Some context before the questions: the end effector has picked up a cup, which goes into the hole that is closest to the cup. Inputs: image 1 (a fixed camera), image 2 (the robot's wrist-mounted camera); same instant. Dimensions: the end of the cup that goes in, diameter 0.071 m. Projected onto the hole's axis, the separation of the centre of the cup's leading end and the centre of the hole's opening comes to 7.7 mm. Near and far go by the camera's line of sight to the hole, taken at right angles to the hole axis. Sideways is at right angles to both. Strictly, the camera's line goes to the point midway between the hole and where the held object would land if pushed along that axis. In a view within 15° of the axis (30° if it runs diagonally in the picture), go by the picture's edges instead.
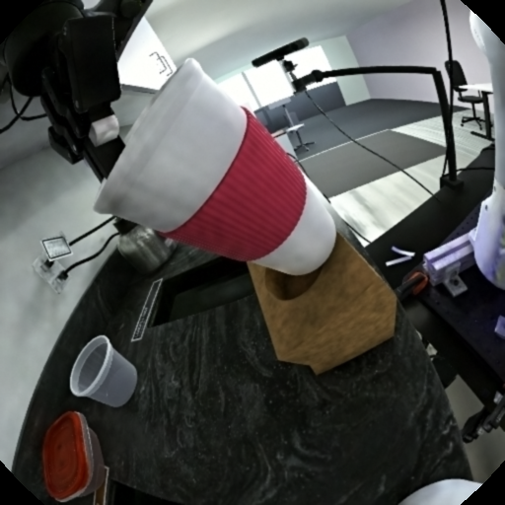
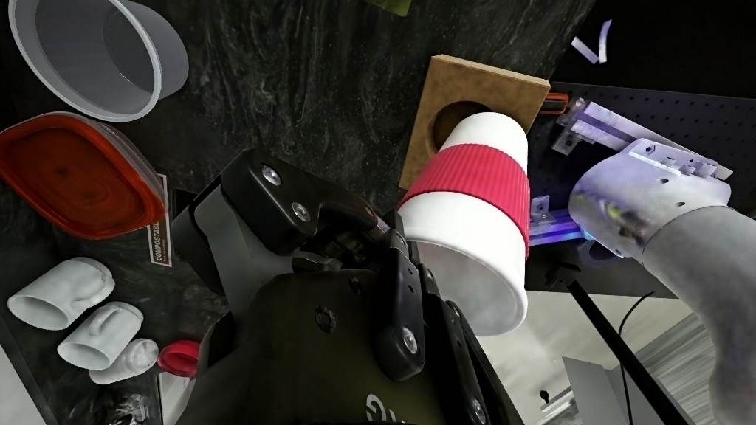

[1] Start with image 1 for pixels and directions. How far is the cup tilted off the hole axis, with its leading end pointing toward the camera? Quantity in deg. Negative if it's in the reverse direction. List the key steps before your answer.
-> If it were straight, the cup would be seen about 51° from end-on
It's seen about 37° from end-on
Its back end leans 51 - 37 = 14° toward the camera, so its leading end points away from the camera
=> -14
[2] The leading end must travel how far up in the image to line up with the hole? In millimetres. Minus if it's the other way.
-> -22.7
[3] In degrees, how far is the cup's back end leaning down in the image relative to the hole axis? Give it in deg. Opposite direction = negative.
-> 2
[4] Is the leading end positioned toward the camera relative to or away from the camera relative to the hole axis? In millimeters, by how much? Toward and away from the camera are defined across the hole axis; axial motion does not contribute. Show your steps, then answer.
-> Image 1: leading end at (302, 239), hole at (292, 262)
Image 2: leading end at (486, 146), hole at (462, 141)
Let g be the gap along the axis, d the offset away from image 1's camera, and s the offset downward in image 1
s ≈ -22.7 mm
In image 1 it looks 3.9 mm out along the axis: 0.76 g + 0.65 d + 0.05 s = 3.9
In image 2 it looks -5.8 mm out along the axis: 0.31 g - 0.85 d + 0.42 s = -5.8
Solving: g = 7.9 mm, d = -1.5 mm
=> Toward, 1.5 mm
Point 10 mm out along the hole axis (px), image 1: (285, 258)
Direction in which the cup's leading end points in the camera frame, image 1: [0.65, 0.31, 0.69]
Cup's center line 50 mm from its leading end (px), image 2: (475, 178)
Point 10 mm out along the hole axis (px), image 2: (460, 144)
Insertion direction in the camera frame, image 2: [0.41, -0.48, 0.78]
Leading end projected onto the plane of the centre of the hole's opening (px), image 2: (487, 144)
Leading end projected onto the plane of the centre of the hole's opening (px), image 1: (307, 243)
